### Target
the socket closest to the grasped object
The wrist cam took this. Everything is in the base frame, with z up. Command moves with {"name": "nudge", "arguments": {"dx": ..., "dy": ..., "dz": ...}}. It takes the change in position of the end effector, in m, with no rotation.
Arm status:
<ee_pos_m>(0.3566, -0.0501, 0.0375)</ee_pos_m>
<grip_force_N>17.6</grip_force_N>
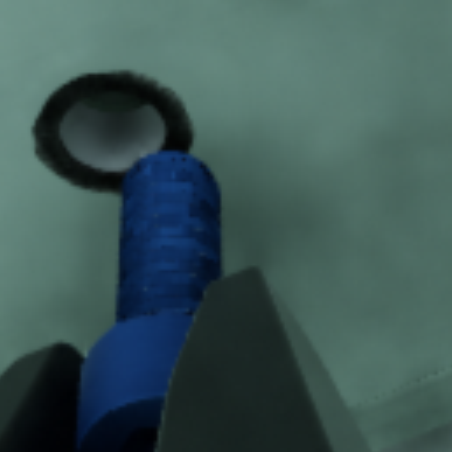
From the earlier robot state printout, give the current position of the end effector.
(0.3566, -0.0501, 0.0375)

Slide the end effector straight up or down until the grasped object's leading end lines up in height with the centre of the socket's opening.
{"name": "nudge", "arguments": {"dx": 0.0000, "dy": 0.0000, "dz": -0.0046}}
